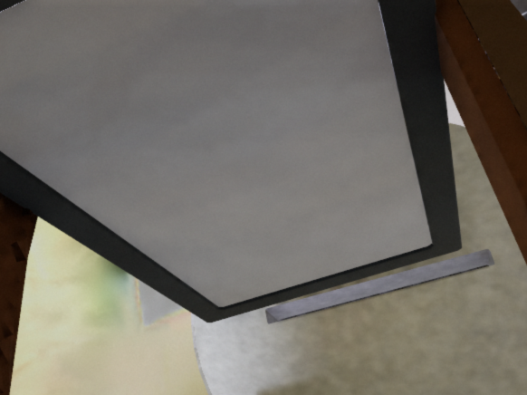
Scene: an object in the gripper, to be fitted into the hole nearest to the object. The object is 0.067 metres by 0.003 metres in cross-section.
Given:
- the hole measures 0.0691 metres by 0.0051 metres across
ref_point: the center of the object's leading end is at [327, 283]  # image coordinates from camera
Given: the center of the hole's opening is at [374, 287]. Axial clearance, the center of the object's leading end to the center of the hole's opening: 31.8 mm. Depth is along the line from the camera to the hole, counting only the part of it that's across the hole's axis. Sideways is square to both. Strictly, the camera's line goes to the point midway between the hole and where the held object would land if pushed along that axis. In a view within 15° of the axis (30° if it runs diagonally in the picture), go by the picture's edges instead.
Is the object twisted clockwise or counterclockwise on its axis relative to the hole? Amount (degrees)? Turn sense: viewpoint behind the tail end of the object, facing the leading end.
Counterclockwise, 1°
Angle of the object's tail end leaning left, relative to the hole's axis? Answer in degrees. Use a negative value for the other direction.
0
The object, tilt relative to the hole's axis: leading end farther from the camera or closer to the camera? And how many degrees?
0°
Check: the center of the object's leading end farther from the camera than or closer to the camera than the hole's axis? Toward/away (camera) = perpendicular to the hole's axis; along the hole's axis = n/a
Closer
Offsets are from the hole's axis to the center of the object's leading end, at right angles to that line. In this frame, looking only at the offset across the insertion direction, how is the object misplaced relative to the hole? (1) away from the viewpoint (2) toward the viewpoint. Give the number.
2
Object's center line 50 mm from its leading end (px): [264, 199]
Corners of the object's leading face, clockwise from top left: [206, 313], [458, 238], [462, 249], [208, 324]
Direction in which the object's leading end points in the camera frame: [0.35, 0.40, 0.85]
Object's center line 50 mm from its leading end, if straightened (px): [266, 198]
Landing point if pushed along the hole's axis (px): [351, 316]
